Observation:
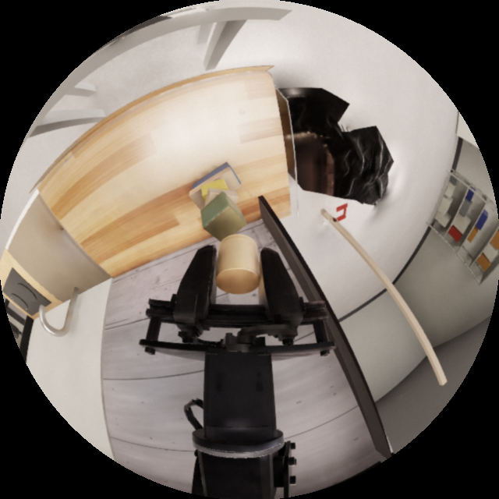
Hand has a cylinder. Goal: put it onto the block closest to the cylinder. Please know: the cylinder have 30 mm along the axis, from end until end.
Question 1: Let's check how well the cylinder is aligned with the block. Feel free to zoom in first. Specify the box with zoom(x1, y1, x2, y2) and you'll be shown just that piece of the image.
zoom(130, 190, 280, 340)
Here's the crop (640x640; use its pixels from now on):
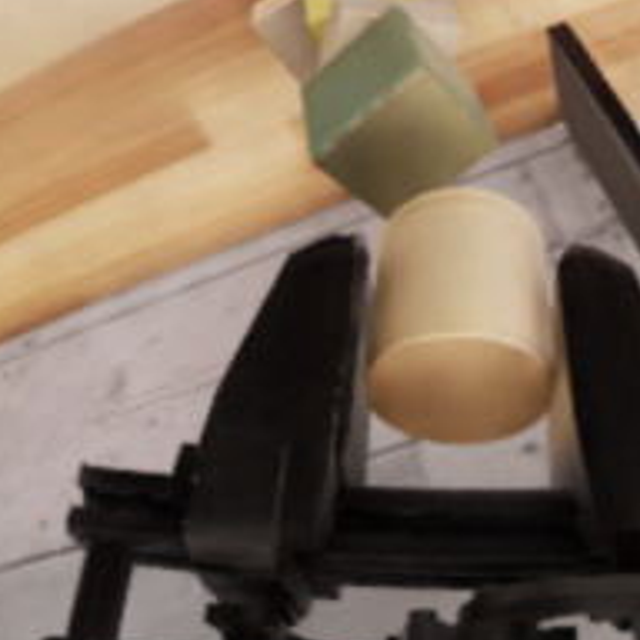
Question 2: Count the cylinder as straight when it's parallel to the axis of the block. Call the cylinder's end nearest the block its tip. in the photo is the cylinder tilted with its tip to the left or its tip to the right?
right
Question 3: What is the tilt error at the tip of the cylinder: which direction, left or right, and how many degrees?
Right, 15°
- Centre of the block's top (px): (408, 153)
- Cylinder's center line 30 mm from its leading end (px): (459, 394)
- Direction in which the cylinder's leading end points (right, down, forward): [-0.03, -0.70, 0.71]
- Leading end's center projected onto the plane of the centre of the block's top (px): (424, 147)
